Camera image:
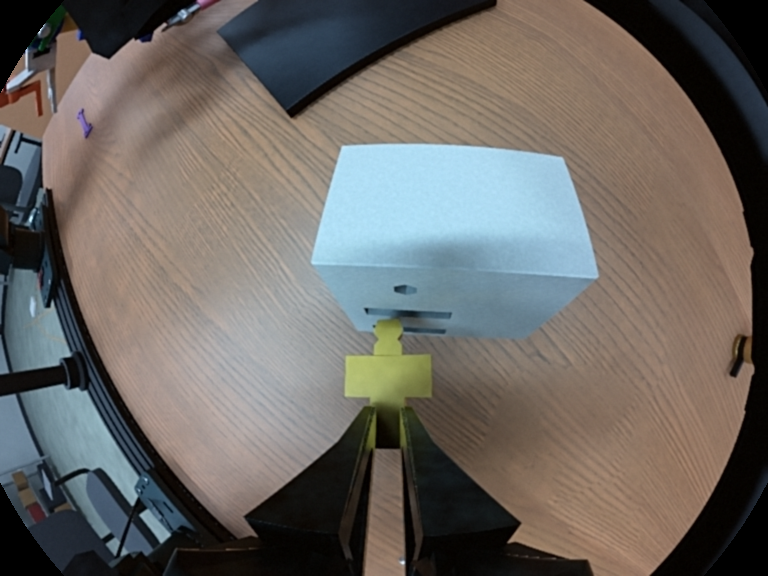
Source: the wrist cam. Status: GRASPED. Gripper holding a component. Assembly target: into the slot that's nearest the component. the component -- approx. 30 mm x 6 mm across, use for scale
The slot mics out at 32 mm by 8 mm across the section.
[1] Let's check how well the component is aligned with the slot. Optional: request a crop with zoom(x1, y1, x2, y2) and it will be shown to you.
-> zoom(300, 290, 530, 520)
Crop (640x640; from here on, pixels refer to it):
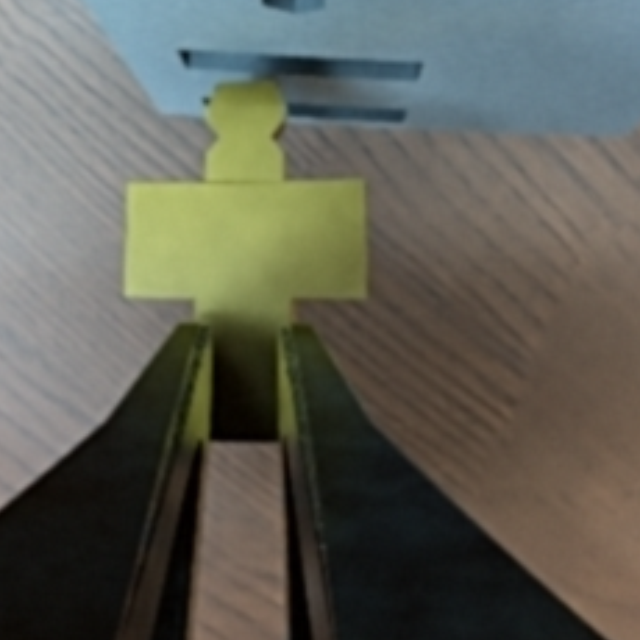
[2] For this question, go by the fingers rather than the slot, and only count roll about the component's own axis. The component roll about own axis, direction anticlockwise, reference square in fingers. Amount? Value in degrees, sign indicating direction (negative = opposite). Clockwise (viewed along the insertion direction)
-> 7
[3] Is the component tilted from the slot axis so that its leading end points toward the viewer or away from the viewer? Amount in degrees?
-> 3° toward
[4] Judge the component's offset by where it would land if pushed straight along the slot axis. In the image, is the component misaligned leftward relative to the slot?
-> Yes
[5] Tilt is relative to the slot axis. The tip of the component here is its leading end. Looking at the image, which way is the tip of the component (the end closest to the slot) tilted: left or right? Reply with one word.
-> left
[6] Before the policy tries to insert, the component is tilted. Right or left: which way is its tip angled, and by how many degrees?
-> Left, 5 degrees
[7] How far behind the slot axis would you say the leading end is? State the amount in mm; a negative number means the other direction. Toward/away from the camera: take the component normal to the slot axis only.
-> -0.2
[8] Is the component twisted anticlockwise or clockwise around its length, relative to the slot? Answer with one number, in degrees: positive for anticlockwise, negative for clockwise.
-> 2
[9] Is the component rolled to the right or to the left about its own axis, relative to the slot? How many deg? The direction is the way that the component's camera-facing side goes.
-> 2° left
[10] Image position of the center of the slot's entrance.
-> (300, 66)
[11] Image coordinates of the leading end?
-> (247, 83)
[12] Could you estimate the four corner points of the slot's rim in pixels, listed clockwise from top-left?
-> (176, 48), (424, 62), (417, 81), (186, 68)
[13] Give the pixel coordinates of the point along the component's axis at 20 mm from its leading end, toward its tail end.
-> (246, 236)
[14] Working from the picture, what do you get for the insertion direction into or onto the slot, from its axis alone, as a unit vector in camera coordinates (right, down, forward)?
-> [0.10, -0.91, 0.39]
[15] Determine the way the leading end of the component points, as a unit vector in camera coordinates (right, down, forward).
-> [0.01, -0.94, 0.34]
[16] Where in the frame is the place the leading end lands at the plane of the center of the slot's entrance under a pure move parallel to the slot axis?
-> (250, 61)
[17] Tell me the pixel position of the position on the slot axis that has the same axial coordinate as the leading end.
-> (298, 88)
